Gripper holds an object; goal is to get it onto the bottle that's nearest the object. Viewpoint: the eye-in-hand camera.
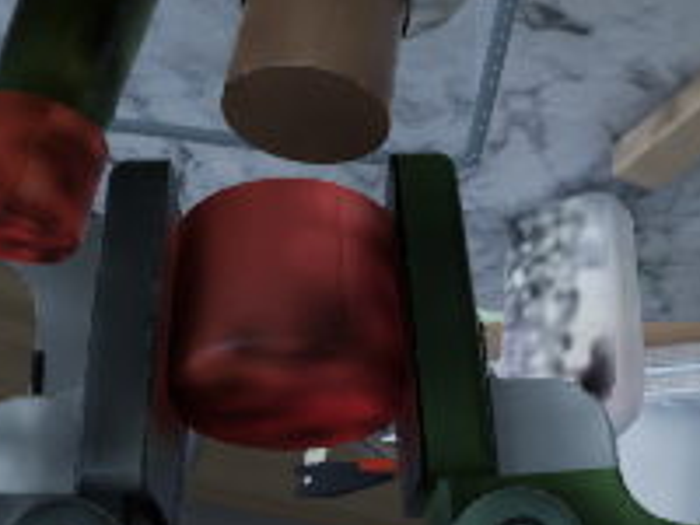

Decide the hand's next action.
Tilt the object's tail end 8° to the left and 9° further from the camera, pivoting on its leading end. Move the object 0.6 mm to the left. Then push it straight on.
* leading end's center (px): [287, 246]
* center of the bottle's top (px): [304, 118]
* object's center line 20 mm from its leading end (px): [289, 405]
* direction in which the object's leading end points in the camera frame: [-0.04, -0.73, 0.69]
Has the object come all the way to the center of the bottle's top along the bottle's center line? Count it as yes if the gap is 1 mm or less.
no
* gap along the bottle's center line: 17.6 mm
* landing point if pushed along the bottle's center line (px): [309, 119]
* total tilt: 12°
